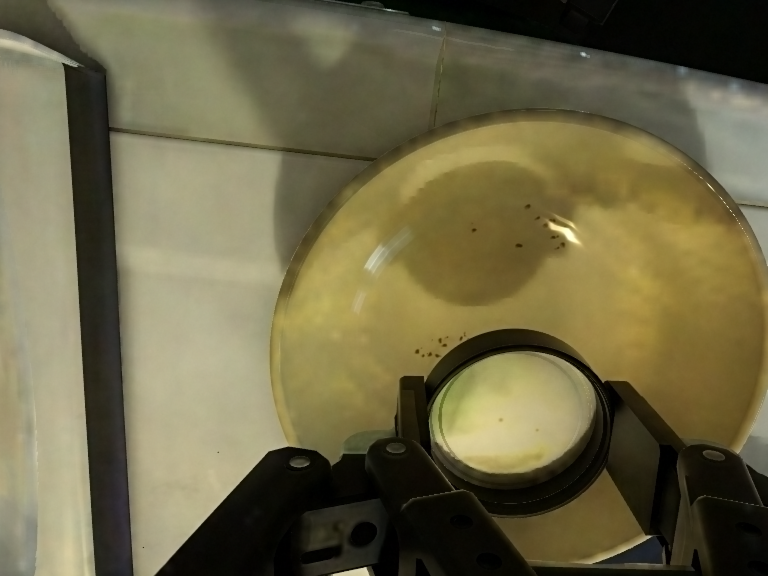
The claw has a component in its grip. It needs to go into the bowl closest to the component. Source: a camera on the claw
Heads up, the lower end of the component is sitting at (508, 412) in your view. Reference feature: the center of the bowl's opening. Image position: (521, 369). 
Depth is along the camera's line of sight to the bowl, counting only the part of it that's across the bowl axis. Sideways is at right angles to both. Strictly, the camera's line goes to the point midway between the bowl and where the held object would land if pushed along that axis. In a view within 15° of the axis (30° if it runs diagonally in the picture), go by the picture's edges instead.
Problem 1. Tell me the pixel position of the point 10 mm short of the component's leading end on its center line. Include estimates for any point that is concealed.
(515, 431)
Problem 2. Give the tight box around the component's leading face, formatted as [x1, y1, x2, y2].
[417, 327, 600, 489]
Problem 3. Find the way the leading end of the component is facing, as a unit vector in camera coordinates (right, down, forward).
[0.01, -0.31, 0.95]
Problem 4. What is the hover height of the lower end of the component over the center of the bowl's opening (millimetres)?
10.5
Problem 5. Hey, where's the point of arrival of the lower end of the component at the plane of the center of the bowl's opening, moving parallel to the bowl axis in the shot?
(501, 394)
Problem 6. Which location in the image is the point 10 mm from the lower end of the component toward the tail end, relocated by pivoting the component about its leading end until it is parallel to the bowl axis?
(515, 430)
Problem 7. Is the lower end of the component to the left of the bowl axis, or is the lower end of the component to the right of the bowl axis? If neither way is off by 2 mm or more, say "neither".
Left
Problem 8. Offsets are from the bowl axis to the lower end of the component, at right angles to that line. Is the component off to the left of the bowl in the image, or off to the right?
It's off to the left.
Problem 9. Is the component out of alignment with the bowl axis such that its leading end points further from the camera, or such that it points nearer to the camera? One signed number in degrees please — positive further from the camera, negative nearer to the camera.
-1
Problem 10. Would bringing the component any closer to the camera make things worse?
No
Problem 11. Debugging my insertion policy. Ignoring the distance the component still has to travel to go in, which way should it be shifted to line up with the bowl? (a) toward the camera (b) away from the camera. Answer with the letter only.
a
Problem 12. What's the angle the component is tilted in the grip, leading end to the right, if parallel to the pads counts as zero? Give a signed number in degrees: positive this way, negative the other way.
-1
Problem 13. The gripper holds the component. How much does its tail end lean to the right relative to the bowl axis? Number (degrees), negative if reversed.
-1
